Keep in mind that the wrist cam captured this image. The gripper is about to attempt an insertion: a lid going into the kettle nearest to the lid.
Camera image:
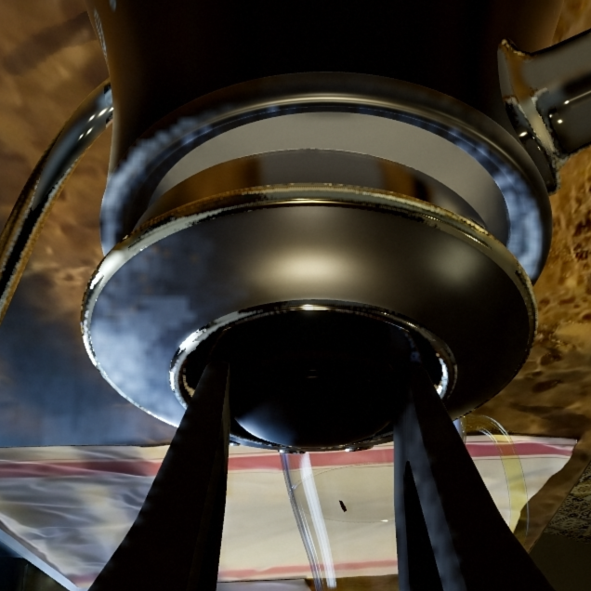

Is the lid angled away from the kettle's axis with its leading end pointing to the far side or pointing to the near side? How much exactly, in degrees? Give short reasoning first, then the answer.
If it were straight, the lid would be seen about 53° from end-on
It's seen about 52° from end-on
Its tail end leans 53 - 52 = 1° to the near side, so its leading end points to the far side
=> Far side, 1 deg
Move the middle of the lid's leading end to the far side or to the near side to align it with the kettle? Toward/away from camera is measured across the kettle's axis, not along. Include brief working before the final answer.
Leading end at (315, 287), kettle at (331, 270)
Gap along the axis ≈ 9.2 mm
Pushed straight in, it lands at (316, 250)
Its miss has a component of 20.5 px to the near side
Scale that way ≈ 3.07 px/mm
Offset = 20.5 / 3.07 = 6.7 mm
=> Far side
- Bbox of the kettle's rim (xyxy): [118, 107, 535, 371]
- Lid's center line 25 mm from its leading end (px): (315, 402)
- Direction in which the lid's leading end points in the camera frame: [-0.05, -0.79, 0.61]
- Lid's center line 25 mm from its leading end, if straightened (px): (315, 404)
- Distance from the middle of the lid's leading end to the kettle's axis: 7.4 mm
